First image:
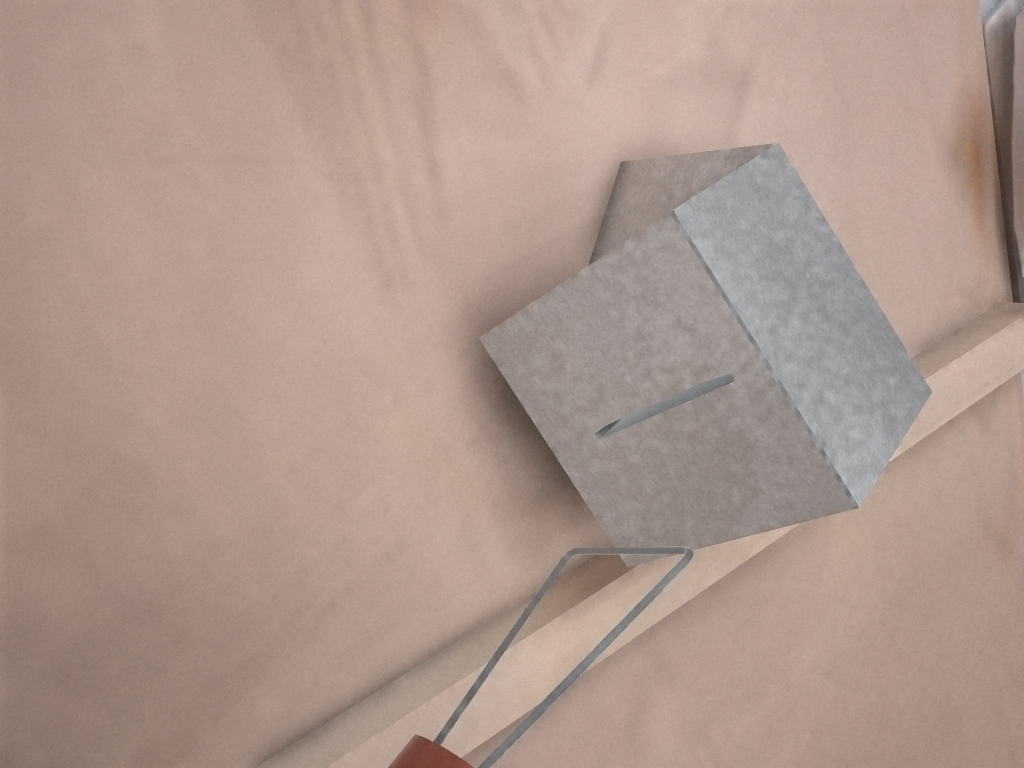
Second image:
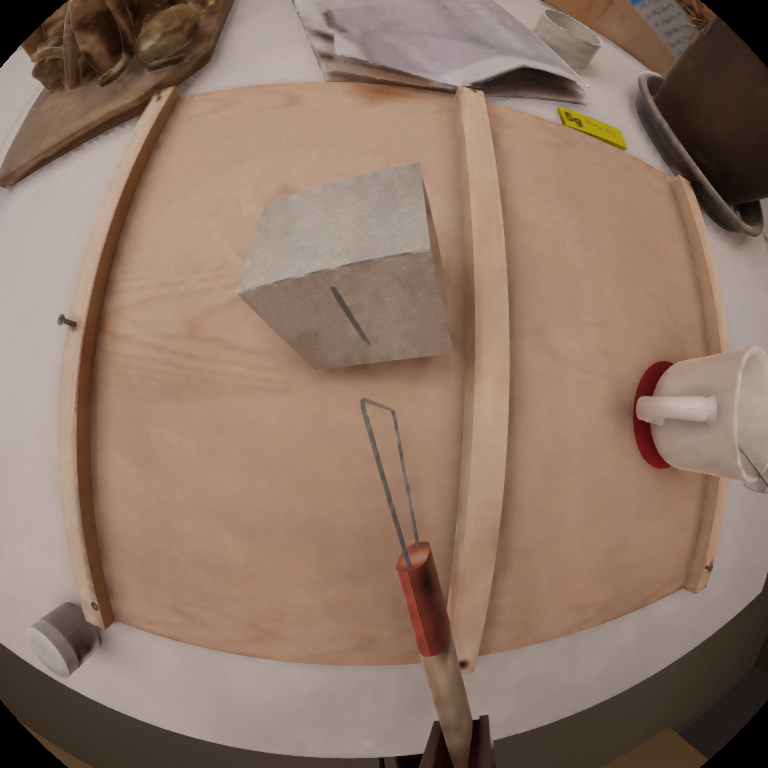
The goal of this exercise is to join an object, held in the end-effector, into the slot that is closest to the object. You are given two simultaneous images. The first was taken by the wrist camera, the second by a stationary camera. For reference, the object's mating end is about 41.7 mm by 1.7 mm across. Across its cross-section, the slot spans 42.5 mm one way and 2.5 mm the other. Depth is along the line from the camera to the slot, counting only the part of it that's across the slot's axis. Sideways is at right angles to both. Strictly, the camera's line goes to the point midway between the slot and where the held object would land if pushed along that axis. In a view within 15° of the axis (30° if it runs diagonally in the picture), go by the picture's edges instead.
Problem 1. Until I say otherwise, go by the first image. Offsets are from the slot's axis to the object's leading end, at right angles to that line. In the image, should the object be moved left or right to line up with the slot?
Left
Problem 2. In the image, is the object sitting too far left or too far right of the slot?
Right
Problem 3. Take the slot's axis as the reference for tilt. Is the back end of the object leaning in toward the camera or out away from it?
away
